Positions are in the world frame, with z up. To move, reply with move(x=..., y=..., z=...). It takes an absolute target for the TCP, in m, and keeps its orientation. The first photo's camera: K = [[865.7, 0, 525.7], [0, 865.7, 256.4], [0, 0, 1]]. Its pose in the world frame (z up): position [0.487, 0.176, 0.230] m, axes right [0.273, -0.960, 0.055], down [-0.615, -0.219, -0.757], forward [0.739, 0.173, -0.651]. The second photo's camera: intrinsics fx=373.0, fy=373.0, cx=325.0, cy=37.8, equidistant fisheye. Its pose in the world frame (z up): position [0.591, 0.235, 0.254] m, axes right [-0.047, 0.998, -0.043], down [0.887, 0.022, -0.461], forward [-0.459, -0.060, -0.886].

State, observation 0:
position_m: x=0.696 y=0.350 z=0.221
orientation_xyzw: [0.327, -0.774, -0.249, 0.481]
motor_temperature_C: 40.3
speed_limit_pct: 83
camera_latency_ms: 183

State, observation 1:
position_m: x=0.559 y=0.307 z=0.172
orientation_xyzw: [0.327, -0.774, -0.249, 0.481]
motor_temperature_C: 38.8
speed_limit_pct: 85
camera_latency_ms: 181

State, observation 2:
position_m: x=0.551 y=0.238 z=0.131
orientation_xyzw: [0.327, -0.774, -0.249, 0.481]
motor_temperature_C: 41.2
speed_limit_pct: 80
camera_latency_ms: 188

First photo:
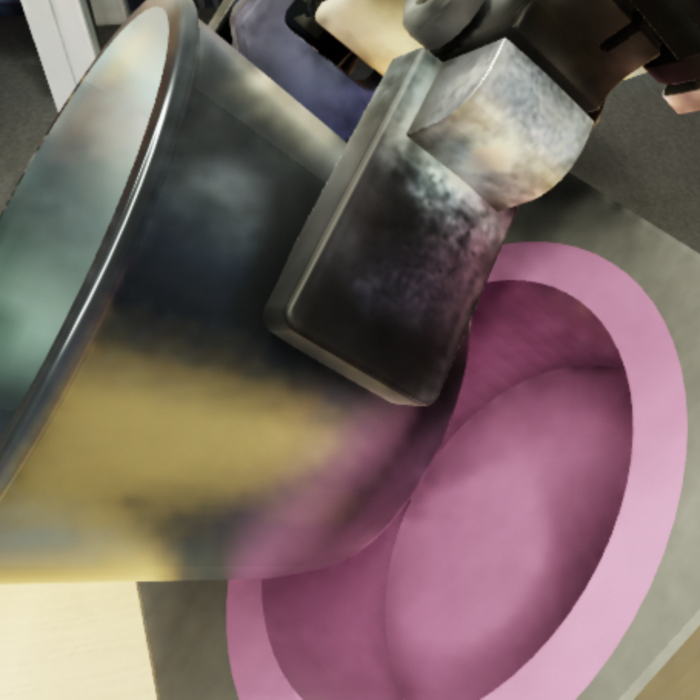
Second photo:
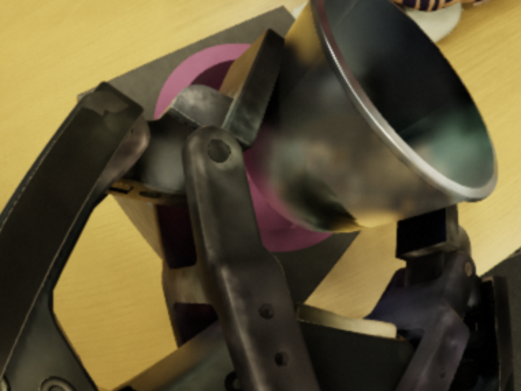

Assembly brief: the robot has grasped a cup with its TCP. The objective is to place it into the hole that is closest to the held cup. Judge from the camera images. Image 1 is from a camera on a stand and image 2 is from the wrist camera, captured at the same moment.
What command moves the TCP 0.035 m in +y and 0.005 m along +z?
move(x=0.551, y=0.273, z=0.136)
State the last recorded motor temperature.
41.2 C
